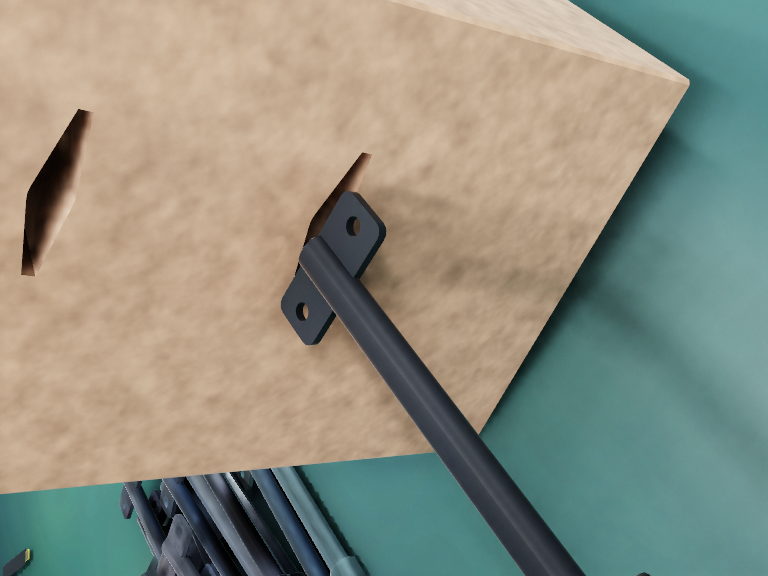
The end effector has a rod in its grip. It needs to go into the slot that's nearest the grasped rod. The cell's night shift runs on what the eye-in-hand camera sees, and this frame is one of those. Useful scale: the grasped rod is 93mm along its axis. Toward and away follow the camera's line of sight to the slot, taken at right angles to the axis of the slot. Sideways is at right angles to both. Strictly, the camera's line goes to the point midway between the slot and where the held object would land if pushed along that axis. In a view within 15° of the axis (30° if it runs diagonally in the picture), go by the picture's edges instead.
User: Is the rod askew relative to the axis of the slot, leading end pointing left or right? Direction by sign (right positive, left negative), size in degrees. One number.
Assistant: -4
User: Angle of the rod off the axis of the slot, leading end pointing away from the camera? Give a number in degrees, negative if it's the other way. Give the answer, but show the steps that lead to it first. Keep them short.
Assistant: If it were straight, the rod would be seen about 43° from end-on
It's seen about 55° from end-on
Its rear end leans 55 - 43 = 12° away from the camera, so its leading end points towards the camera
Answer: -12
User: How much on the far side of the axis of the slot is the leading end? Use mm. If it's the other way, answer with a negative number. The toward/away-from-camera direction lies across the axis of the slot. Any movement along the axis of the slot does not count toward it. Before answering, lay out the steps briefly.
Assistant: Leading end at (311, 248), slot at (327, 222)
Gap along the axis ≈ 2.2 mm
Pushed straight in, it lands at (305, 238)
Its miss has a component of 0.9 px away from the camera
Scale that way ≈ 6.44 px/mm
Offset = 0.9 / 6.44 = 0.1 mm
Answer: 0.1
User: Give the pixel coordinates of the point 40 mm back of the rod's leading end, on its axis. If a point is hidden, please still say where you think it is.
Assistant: (530, 543)
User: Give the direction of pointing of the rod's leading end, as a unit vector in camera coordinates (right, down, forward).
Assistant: [-0.54, -0.69, 0.49]
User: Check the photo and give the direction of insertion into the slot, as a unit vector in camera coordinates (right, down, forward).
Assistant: [-0.42, -0.61, 0.67]
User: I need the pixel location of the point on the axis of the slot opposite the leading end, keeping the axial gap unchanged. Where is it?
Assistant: (334, 233)
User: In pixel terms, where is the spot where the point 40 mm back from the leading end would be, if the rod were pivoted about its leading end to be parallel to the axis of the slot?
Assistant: (490, 534)
